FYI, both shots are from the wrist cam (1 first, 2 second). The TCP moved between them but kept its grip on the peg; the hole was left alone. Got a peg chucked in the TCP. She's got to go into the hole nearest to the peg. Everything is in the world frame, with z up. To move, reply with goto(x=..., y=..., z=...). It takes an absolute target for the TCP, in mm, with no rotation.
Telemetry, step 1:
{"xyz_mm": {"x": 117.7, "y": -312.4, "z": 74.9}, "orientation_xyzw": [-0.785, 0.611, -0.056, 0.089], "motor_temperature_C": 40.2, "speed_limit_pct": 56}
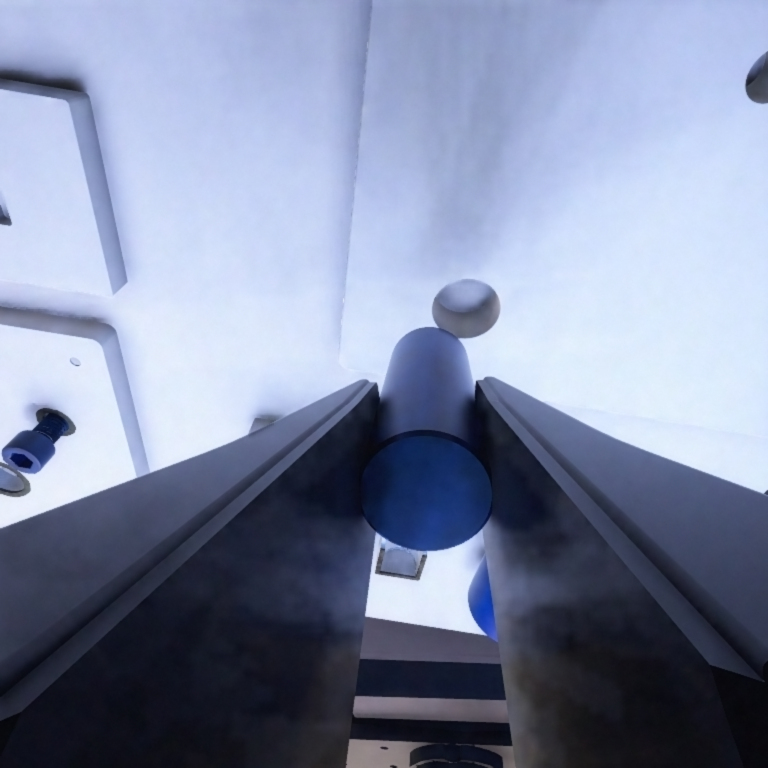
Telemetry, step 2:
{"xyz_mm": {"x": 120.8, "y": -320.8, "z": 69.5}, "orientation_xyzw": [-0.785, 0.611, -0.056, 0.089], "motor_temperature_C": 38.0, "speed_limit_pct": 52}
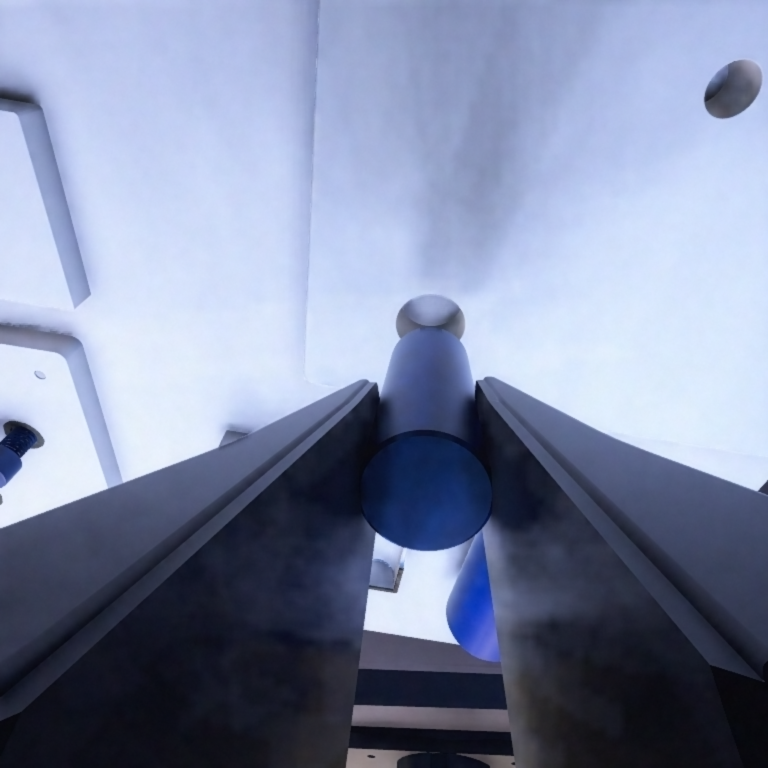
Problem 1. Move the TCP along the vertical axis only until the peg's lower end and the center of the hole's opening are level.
goto(x=120.8, y=-320.8, z=45.3)
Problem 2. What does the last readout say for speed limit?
52%
